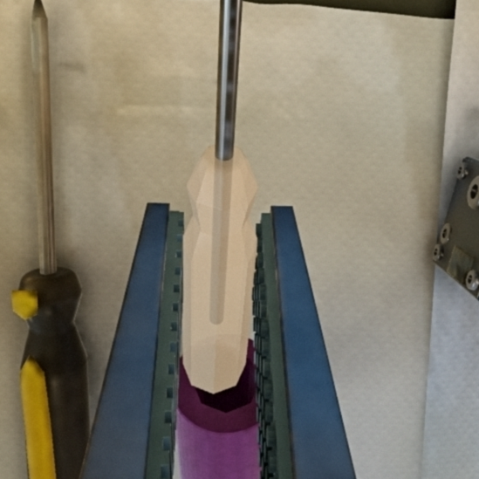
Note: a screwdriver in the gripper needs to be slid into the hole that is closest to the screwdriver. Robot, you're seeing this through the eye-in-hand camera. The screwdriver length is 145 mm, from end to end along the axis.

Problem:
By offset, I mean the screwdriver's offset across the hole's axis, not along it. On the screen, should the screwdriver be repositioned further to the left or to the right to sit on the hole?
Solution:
It should be repositioned further to the right.
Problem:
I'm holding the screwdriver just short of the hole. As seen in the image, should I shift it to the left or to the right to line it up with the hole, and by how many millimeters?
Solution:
To the right, 3.2 mm
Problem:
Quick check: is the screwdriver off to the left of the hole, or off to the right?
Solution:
It's off to the left.
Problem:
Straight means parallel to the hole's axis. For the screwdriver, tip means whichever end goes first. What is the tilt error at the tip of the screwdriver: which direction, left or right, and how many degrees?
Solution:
Left, 2°
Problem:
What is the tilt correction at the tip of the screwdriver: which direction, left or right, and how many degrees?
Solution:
Right, 2°
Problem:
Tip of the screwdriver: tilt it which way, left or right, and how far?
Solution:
2° to the right
